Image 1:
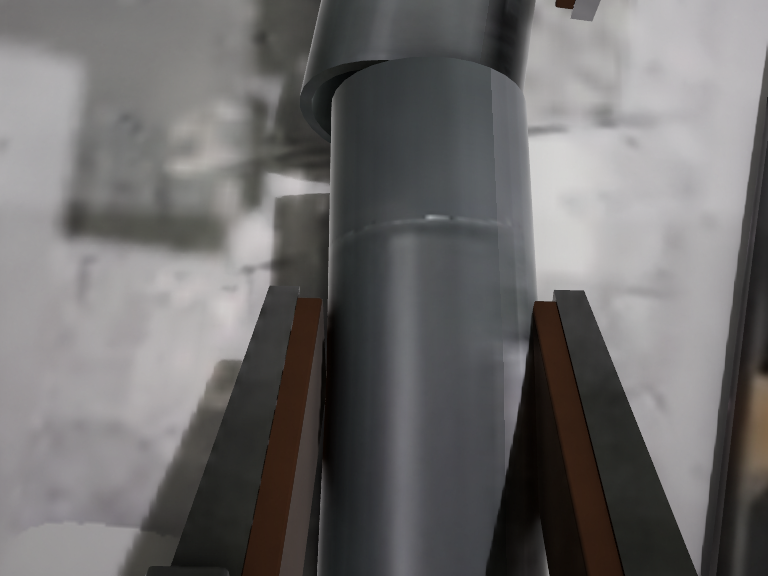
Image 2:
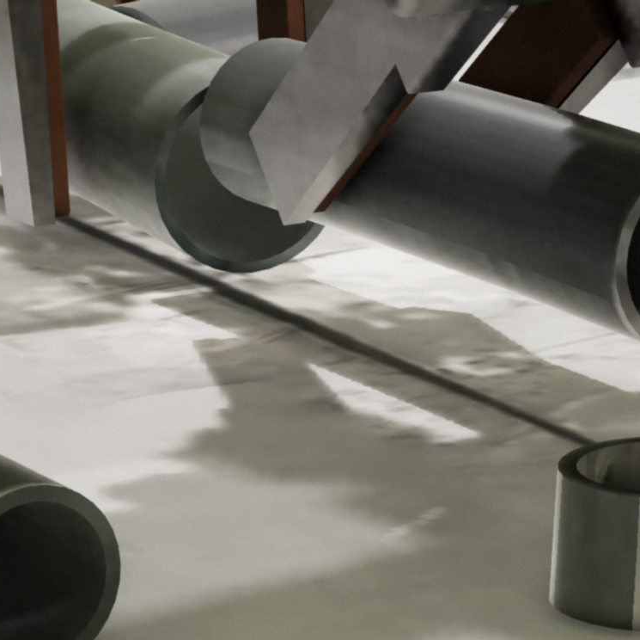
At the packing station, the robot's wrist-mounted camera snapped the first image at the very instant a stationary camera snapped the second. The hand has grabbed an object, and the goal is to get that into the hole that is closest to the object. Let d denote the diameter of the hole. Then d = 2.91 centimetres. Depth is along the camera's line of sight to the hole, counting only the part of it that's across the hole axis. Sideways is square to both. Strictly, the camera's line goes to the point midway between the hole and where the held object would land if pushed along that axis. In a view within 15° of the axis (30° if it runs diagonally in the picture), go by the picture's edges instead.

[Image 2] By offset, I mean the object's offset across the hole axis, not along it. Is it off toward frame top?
Yes
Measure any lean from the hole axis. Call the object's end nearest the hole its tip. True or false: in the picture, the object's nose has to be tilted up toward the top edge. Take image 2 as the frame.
True
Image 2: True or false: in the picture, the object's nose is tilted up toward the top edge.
False
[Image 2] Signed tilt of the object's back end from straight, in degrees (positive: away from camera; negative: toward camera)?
+7°
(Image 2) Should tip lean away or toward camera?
away
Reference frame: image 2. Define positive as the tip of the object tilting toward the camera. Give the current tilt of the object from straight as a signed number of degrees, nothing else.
7
